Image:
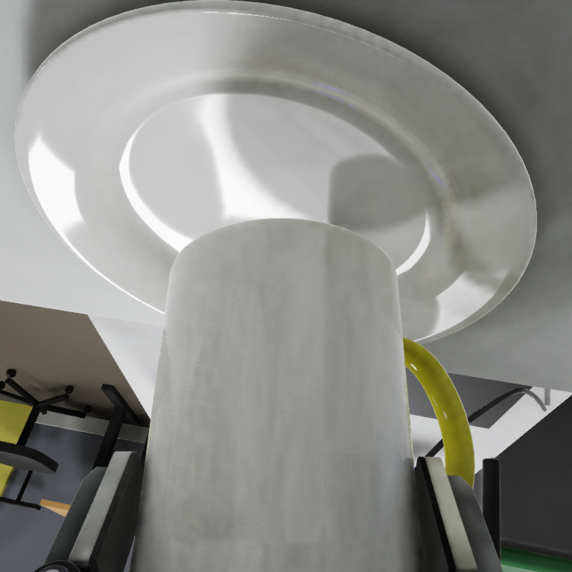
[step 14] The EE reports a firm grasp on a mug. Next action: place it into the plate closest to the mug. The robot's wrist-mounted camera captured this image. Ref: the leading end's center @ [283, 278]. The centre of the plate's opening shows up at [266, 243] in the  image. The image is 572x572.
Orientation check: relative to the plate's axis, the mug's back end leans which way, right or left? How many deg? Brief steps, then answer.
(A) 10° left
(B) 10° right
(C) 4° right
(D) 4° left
Leading end at [283, 278]
50 mm back along its center line: [280, 413]
If it were straight, that would be at [253, 408]
The difference has a component of 27.9 px right
At about 3.12 px/mm, that's 27.9 / 3.12 = 8.9 mm
Its back end leans asin(8.9 / 50) = 10° that way, so its leading end points left
=> B
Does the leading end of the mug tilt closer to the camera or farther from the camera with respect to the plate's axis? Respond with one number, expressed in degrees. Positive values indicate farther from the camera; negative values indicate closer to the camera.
-2
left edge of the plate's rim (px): [33, 185]
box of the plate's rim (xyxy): [27, 22, 523, 351]
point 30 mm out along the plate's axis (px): [248, 310]
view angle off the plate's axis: 55°
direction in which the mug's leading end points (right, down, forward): [0.02, -0.88, 0.48]
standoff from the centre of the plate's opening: 14.7 mm
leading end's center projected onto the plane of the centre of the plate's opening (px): [291, 246]
